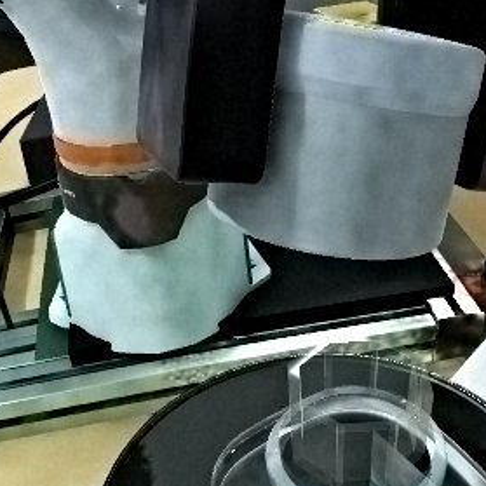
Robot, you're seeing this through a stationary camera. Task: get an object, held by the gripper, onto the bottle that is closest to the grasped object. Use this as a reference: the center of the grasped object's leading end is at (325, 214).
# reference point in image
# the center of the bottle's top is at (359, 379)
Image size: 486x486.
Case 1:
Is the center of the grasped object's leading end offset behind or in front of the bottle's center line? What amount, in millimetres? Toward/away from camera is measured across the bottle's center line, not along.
In front, 1.6 mm
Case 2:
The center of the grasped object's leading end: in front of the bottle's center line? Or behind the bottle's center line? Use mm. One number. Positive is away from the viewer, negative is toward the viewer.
-1.6
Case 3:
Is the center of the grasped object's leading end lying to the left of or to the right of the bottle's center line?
Left
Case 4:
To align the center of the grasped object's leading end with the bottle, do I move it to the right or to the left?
Right
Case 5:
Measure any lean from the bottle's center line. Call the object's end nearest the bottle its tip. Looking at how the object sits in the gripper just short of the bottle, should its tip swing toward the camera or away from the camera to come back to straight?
Its tip should swing 12° away from the camera.
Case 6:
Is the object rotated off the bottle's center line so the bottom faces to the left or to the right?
Left
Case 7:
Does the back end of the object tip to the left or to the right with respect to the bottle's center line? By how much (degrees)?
Right, 9°
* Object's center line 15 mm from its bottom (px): (353, 63)
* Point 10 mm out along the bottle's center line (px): (361, 312)
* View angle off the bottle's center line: 47°
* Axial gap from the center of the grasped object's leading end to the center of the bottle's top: 23.1 mm
